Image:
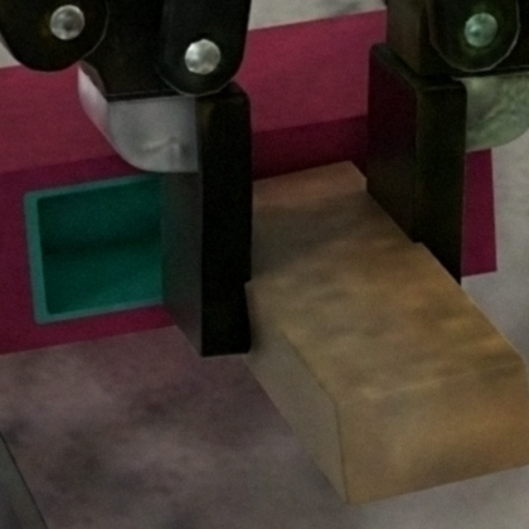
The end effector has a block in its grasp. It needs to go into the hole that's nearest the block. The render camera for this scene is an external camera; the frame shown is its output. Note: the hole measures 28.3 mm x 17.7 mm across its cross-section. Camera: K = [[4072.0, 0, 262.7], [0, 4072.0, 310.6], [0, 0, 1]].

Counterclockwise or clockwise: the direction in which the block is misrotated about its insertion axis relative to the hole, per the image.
counterclockwise

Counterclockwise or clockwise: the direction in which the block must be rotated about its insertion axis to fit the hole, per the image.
clockwise

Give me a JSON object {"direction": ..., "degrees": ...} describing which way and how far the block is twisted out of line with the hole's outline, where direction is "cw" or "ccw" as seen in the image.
{"direction": "ccw", "degrees": 3}

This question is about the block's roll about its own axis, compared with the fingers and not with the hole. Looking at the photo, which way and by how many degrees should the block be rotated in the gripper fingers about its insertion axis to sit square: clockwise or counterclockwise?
clockwise, 8°

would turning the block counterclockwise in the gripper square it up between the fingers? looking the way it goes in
no

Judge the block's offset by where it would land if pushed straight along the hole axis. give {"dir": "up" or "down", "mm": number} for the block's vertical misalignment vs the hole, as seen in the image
{"dir": "up", "mm": 0.7}

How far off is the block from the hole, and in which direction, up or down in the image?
0.7 mm up

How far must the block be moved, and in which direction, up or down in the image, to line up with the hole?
0.7 mm down

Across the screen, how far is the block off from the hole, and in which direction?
19.1 mm to the right
